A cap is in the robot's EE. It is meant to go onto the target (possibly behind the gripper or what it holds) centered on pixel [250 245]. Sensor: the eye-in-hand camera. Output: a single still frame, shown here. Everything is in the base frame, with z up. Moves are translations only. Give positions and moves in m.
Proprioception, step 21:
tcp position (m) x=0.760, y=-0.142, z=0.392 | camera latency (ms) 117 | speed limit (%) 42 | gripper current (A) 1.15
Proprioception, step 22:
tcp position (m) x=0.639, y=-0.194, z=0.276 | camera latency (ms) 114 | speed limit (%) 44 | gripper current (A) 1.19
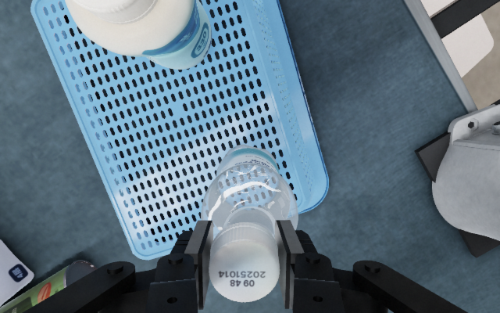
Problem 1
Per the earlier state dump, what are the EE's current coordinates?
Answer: x=0.639, y=-0.194, z=0.276
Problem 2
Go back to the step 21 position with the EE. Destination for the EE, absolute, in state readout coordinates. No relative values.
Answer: x=0.760, y=-0.142, z=0.392
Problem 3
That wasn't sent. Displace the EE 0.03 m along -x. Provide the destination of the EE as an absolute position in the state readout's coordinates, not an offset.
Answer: x=0.609, y=-0.194, z=0.276
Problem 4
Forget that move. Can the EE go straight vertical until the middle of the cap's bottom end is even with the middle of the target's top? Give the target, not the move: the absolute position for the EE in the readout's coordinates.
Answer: x=0.639, y=-0.194, z=0.261
